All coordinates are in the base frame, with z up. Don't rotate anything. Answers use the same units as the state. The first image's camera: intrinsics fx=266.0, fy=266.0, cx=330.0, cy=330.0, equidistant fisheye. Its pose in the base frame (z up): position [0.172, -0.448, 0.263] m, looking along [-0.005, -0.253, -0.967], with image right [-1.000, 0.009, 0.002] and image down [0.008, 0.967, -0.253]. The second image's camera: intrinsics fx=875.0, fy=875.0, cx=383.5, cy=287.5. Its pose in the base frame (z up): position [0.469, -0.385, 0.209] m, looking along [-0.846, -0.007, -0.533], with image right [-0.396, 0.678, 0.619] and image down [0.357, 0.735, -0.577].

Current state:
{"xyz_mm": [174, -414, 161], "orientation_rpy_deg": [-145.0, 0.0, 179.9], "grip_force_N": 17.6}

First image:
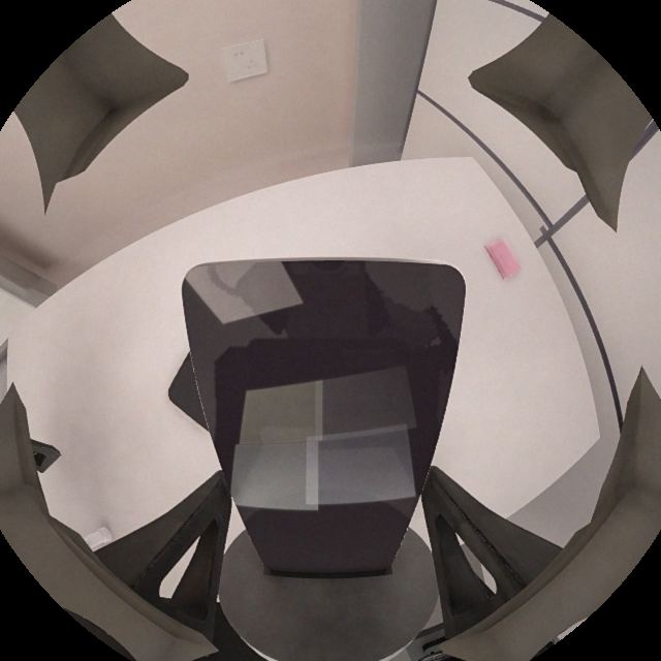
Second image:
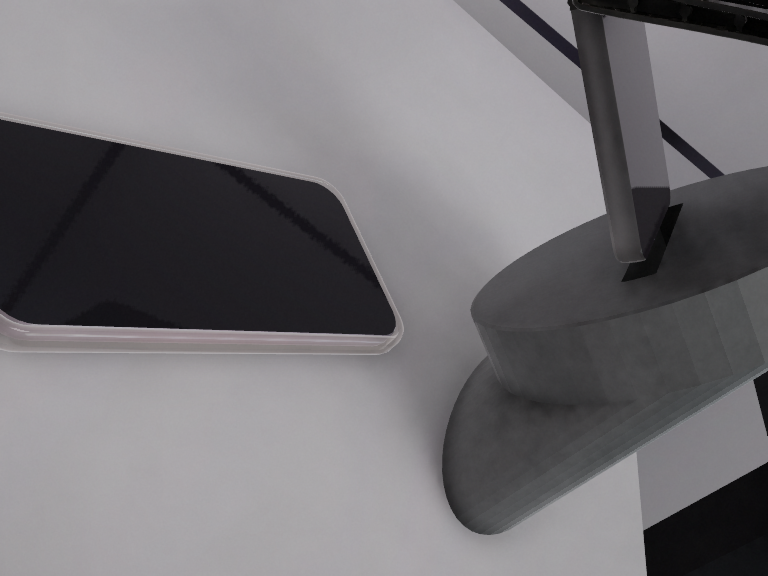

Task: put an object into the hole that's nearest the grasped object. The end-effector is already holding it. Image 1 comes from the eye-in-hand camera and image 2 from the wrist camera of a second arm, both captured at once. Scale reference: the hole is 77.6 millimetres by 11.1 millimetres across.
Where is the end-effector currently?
[174, -414, 161]
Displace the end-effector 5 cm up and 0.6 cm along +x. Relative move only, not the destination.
[6, 0, 50]
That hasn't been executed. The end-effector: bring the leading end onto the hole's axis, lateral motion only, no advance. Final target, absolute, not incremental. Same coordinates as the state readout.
[174, -413, 163]
